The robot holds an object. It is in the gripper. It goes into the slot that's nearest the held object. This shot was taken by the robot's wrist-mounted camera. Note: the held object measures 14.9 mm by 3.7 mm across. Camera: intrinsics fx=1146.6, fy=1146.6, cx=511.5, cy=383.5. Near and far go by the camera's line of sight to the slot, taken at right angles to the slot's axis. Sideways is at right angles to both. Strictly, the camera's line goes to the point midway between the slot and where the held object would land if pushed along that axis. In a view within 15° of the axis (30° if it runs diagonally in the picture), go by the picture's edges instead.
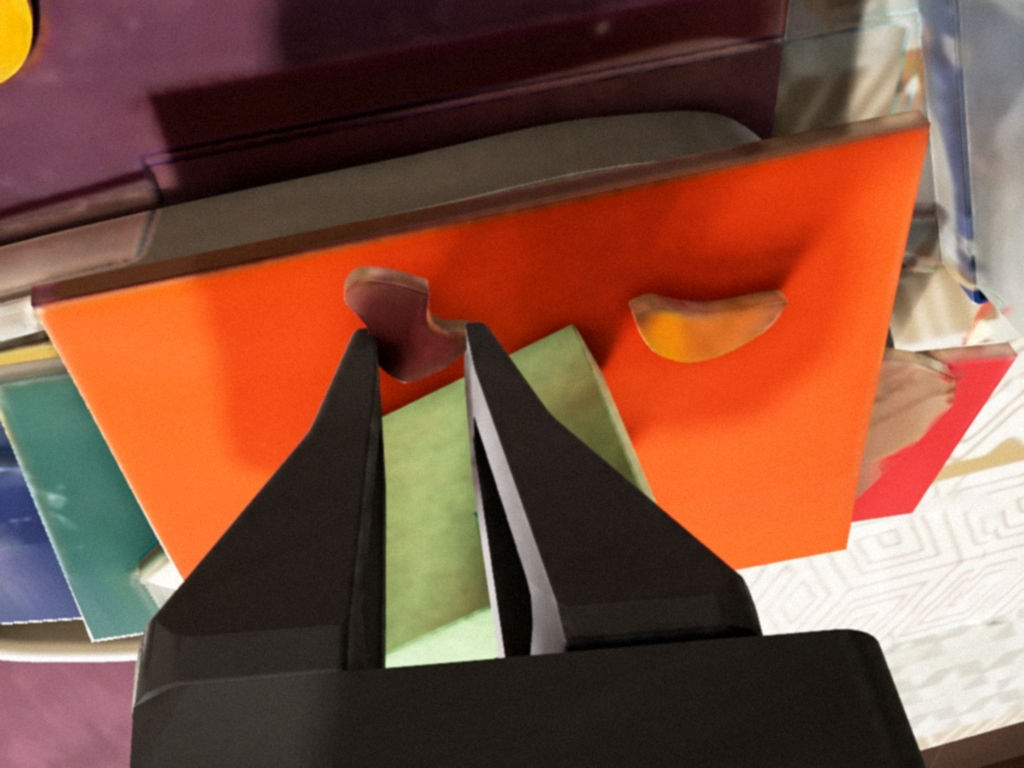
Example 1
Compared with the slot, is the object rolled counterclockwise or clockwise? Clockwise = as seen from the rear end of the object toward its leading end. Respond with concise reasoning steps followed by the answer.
Across its leading end, its midline runs from (407, 380) to (472, 346)
Matched to the slot, that would run from (407, 382) to (472, 344)
So it's rolled about 4° clockwise
Answer: Clockwise
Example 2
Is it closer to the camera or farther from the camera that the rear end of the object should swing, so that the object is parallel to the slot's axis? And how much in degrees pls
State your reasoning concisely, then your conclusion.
If it were straight, the object would be seen about 44° from end-on
It's seen about 54° from end-on
Its rear end leans 54 - 44 = 10° farther from the camera, so its leading end points closer to the camera
Answer: Closer, 10°
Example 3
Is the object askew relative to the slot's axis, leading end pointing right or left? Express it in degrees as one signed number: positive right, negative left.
3
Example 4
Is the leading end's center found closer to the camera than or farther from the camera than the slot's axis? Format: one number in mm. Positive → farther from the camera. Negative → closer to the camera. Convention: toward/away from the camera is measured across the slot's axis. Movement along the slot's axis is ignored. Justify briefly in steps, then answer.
Leading end at (439, 364), slot at (525, 507)
Gap along the axis ≈ 28.9 mm
Pushed straight in, it lands at (510, 455)
Its miss has a component of 50.2 px farther from the camera
Scale that way ≈ 4.65 px/mm
Offset = 50.2 / 4.65 = 10.8 mm
Answer: 10.8
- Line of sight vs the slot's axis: 36°
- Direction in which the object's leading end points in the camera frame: [0.49, 0.60, 0.63]
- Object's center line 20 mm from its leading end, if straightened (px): (380, 286)
